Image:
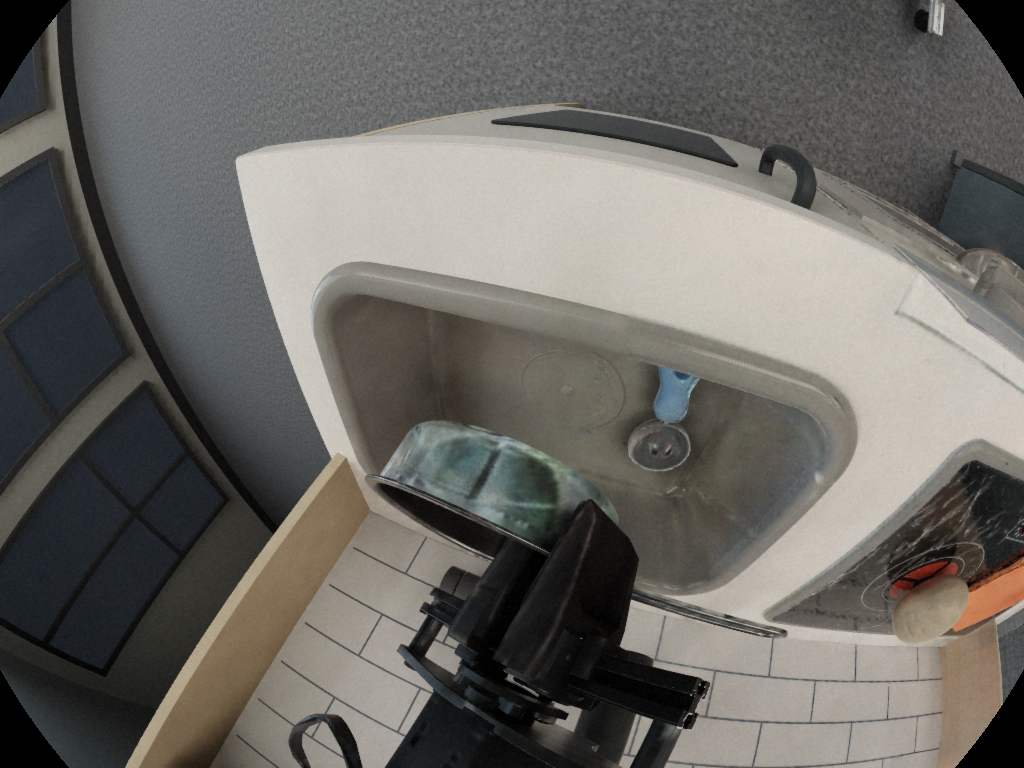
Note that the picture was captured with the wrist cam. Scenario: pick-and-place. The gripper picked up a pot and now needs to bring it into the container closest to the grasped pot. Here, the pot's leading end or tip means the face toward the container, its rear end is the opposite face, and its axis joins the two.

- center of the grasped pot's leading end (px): [513, 479]
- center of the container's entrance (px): [540, 481]
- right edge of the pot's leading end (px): [611, 521]
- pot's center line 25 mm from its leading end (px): [486, 536]
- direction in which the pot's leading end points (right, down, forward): [0.41, -0.78, 0.48]
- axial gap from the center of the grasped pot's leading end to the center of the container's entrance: 19.7 mm
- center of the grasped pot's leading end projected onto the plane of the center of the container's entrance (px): [530, 444]
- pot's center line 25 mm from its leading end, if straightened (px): [489, 532]

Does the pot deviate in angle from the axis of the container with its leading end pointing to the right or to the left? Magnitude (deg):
right, 1 degree

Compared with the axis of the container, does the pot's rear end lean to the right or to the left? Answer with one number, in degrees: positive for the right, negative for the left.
-1

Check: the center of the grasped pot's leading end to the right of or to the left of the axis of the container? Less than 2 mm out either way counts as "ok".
left

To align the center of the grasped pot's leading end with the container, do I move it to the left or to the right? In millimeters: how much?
right, 11.0 mm

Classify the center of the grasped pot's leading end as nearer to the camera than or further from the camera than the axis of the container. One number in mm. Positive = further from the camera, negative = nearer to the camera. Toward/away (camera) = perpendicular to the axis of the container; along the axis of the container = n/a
-23.5

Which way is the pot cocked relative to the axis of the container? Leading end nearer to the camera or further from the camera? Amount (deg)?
nearer, 16 degrees
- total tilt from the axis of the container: 16 degrees
